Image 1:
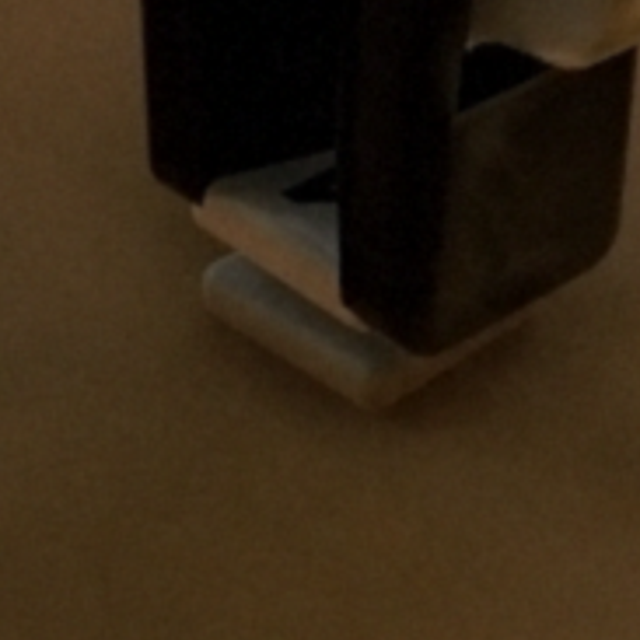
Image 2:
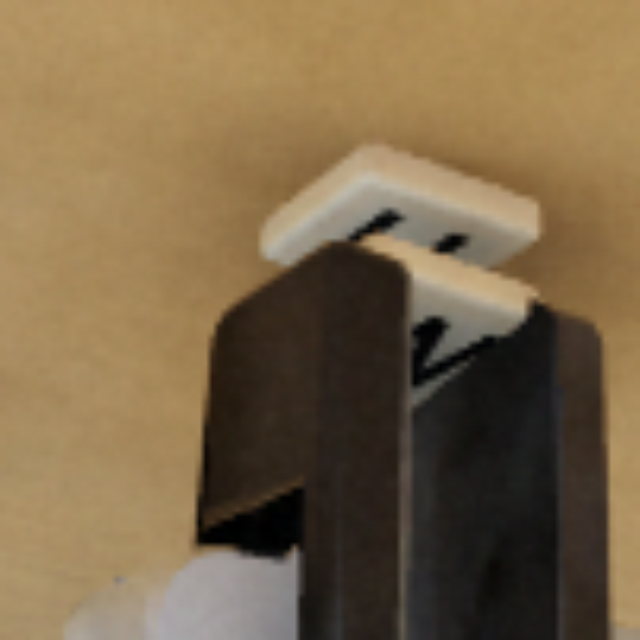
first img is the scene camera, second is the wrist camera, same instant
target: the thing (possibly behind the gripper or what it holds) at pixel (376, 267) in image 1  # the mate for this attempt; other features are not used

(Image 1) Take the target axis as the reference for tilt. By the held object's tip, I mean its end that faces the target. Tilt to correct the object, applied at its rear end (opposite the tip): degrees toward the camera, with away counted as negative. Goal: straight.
7°

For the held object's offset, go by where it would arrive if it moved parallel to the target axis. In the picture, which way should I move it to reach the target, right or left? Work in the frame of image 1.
right

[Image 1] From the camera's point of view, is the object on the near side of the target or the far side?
The near side.

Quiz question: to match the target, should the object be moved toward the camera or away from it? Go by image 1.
Away from it

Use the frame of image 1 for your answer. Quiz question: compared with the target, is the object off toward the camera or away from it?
Toward it

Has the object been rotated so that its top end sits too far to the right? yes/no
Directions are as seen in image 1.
yes
